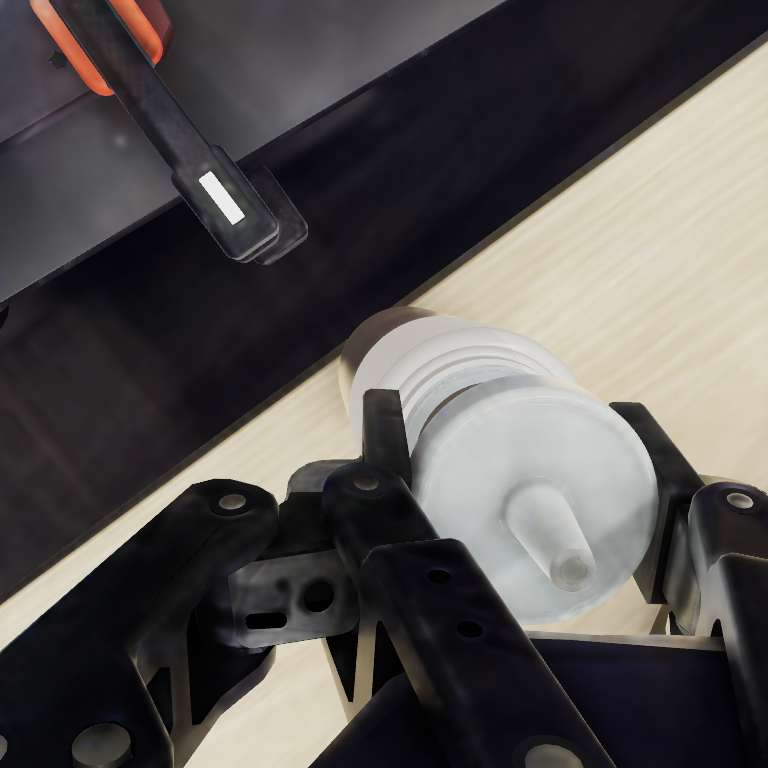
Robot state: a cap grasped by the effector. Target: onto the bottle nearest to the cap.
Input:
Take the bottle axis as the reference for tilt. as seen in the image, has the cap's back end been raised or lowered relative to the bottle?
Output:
it's been lowered.
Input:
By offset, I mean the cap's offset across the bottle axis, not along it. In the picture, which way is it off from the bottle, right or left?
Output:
right
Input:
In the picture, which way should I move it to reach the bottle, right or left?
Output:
left
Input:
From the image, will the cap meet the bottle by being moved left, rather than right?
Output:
Yes
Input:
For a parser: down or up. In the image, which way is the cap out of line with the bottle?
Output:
down
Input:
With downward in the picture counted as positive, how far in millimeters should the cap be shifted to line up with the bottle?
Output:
-1.2 mm
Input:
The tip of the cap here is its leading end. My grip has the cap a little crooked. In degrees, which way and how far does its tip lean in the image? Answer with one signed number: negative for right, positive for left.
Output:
-2°
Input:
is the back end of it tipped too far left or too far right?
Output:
left
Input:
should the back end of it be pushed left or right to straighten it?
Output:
right
